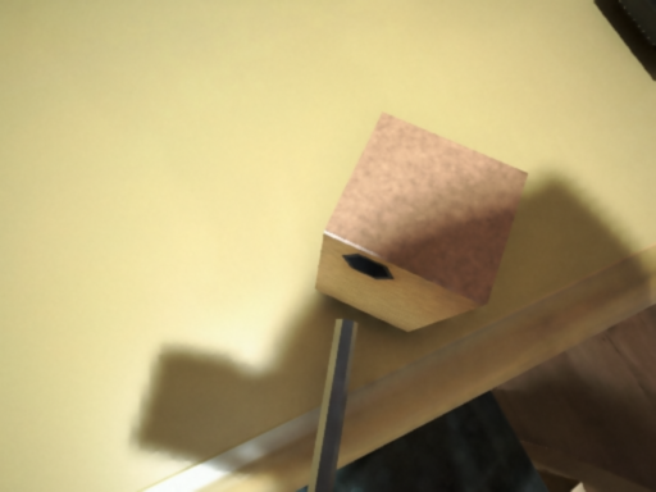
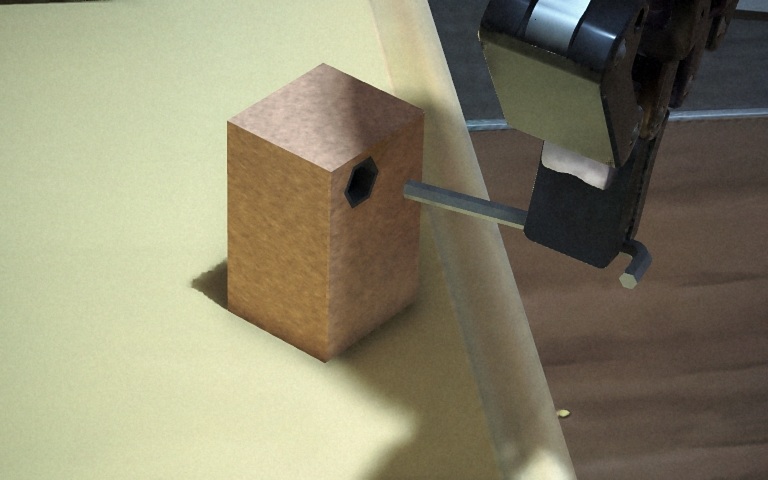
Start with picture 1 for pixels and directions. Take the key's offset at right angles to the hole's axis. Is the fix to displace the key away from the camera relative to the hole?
Yes

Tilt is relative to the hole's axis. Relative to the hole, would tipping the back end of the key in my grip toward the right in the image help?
No
